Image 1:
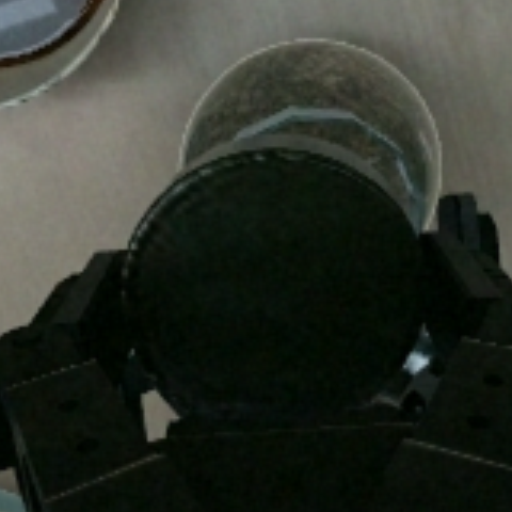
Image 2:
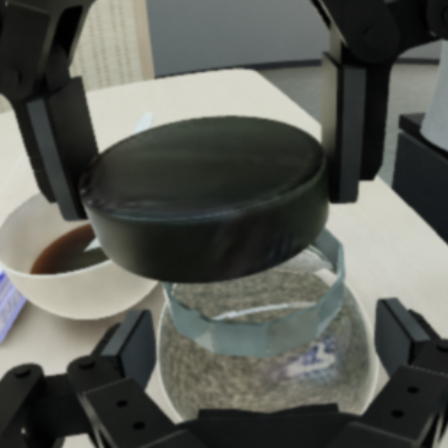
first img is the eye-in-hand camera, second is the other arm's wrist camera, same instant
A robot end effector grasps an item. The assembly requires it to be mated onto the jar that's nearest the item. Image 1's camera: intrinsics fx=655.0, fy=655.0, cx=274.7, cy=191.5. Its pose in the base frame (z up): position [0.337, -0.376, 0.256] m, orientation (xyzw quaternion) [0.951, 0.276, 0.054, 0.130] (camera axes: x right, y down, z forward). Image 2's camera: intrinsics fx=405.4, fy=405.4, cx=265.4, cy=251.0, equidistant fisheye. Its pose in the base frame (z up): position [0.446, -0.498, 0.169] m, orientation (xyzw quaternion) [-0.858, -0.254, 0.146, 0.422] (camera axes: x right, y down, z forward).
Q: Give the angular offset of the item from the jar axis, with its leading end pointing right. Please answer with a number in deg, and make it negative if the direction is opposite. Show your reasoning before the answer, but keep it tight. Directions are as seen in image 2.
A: Leading end at (211, 207)
10 mm back along its center line: (207, 176)
If it were straight, that would be at (207, 176)
The difference has a component of 0.2 px left
At about 3.61 px/mm, that's 0.2 / 3.61 = 0.1 mm
Its back end leans asin(0.1 / 10) = 1° that way, so its leading end points right
So: 1
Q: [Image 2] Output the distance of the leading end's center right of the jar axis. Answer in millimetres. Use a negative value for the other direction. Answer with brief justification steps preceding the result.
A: Leading end at (211, 207), jar at (251, 256)
Gap along the axis ≈ 20.8 mm
Pushed straight on, it lands at (218, 263)
Its miss has a component of 33.3 px left
Scale that way ≈ 3.12 px/mm
Offset = 33.3 / 3.12 = 10.7 mm
So: -10.7
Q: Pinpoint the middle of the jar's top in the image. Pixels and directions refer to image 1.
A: (313, 227)
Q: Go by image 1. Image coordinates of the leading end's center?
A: (277, 270)
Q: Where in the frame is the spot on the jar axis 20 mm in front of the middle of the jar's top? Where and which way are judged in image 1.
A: (320, 254)
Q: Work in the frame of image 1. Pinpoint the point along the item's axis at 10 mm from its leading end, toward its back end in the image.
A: (279, 287)
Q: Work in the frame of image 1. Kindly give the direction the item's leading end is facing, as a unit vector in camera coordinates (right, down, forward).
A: [-0.03, -0.28, 0.96]
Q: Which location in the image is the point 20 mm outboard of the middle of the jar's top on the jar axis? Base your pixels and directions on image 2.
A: (247, 202)
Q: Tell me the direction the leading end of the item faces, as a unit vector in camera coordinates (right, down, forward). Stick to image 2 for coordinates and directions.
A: [0.04, 0.80, 0.60]
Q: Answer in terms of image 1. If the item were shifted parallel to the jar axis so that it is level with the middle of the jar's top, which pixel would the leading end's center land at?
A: (275, 240)
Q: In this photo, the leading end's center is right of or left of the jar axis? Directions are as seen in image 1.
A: Left
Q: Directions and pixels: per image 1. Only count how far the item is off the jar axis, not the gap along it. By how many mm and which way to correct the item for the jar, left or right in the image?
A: 10.7 mm right
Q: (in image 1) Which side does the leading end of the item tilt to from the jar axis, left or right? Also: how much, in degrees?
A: 0°
